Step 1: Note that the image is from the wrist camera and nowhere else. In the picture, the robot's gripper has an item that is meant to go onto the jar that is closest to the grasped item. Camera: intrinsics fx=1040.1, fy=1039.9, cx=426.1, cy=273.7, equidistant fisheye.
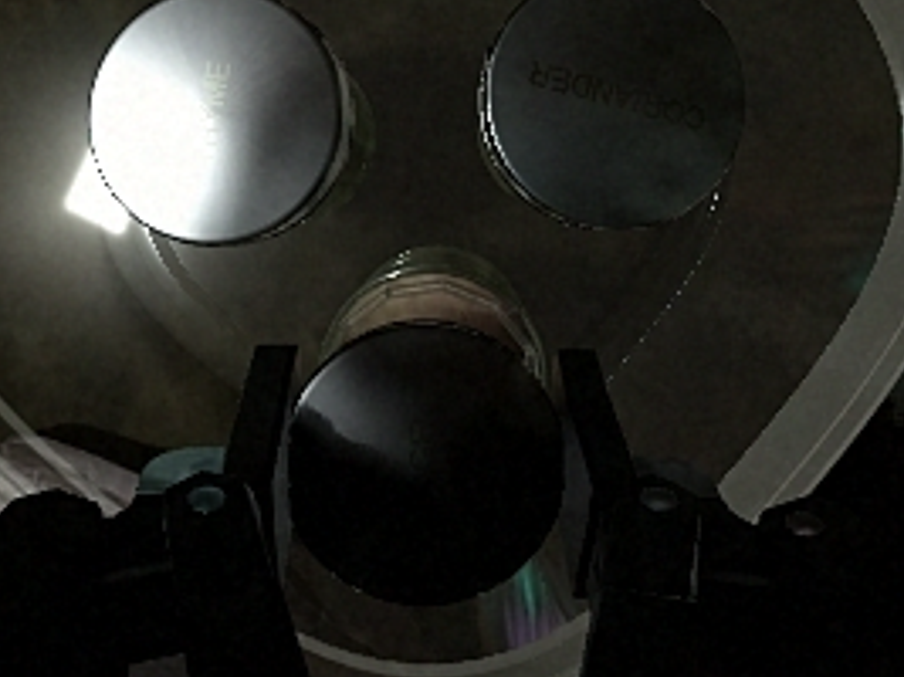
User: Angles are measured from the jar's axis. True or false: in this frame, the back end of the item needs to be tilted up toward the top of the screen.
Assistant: False

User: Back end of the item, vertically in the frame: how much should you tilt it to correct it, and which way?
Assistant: 7°, down

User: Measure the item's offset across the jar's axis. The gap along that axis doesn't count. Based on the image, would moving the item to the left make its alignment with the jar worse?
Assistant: Yes

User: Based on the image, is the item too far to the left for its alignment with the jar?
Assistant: Yes

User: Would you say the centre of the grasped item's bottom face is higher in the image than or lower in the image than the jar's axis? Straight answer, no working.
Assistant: Lower

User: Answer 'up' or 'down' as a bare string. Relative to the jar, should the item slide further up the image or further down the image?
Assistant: up
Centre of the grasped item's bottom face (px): (424, 455)
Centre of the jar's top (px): (429, 396)
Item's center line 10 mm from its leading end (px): (423, 464)
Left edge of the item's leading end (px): (287, 454)
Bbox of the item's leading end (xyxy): [288, 319, 559, 587]

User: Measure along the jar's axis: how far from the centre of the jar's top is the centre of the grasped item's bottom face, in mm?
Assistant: Can't tell exactly from nearly end-on: about 0 to 12 mm. A side view would help.
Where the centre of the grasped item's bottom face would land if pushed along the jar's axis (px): (424, 449)
